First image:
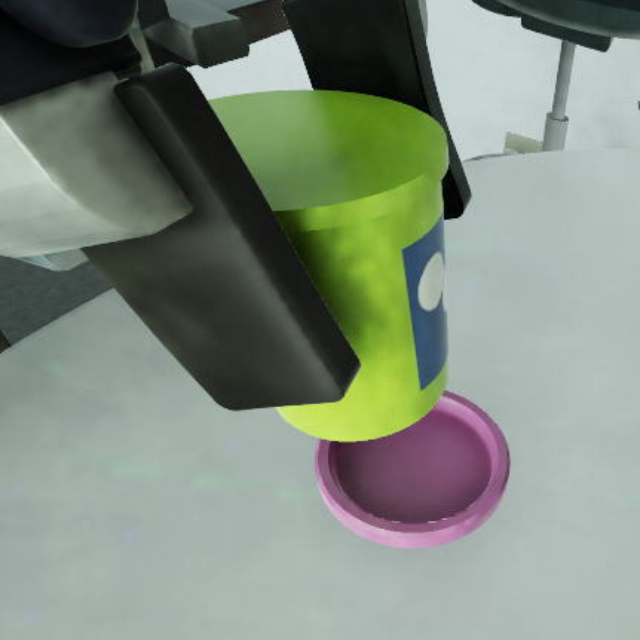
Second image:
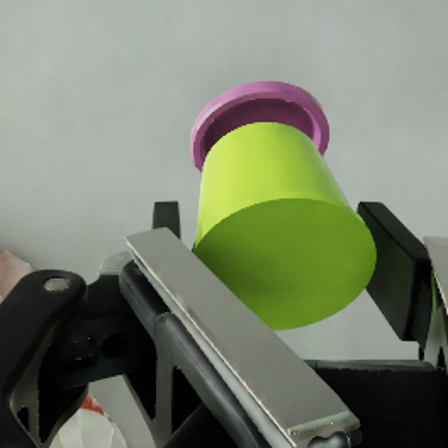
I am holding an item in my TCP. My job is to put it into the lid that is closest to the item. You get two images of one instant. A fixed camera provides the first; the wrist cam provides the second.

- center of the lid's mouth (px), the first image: (414, 451)
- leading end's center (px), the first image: (365, 381)
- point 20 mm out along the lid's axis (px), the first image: (411, 393)
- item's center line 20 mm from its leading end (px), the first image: (340, 296)
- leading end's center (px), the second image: (261, 168)
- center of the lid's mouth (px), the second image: (259, 145)
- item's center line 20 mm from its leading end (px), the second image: (271, 205)
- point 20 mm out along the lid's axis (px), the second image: (266, 181)
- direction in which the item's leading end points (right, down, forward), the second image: [-0.04, -0.51, 0.86]
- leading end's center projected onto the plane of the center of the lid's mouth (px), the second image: (252, 125)
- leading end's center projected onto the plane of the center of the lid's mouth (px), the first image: (375, 453)

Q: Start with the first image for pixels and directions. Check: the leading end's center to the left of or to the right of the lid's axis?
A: left

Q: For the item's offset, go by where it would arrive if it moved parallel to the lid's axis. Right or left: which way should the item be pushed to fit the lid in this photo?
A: It should be pushed to the right.

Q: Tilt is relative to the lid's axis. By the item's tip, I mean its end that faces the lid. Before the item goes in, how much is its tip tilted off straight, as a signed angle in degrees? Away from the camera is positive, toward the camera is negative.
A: -3.7°

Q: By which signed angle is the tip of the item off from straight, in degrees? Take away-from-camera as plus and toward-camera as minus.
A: -3.7°

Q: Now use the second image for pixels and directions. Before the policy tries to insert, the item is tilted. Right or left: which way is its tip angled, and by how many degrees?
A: Left, 2.8 degrees

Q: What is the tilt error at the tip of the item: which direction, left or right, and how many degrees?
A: Left, 2.8°

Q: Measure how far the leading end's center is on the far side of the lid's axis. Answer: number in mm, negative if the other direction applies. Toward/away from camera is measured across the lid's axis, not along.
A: -9.3
